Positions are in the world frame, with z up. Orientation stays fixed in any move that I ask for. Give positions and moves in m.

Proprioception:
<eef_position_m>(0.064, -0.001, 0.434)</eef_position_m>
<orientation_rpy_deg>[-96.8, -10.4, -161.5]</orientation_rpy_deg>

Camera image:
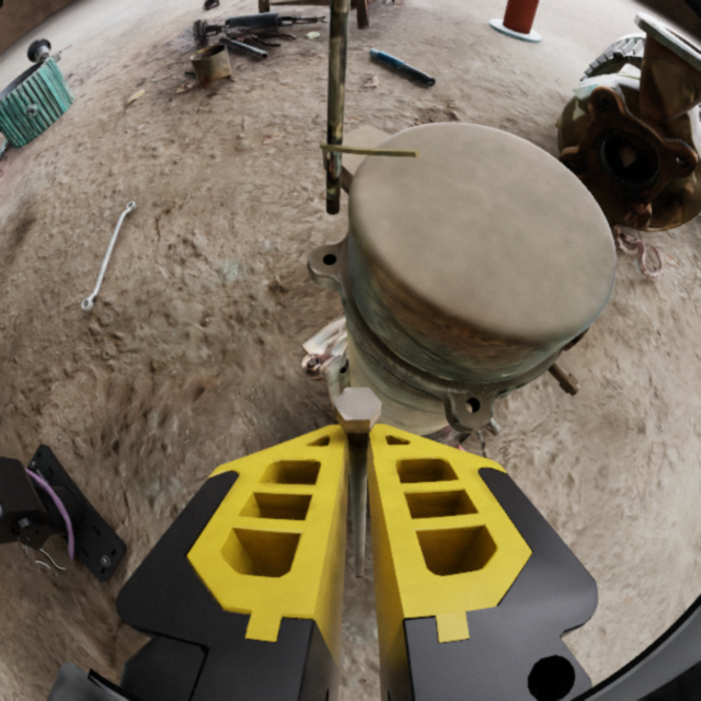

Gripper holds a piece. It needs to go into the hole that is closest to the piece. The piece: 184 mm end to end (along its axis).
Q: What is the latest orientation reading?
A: [-96.8, -10.4, -161.5]
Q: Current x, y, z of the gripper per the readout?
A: (0.064, -0.001, 0.434)
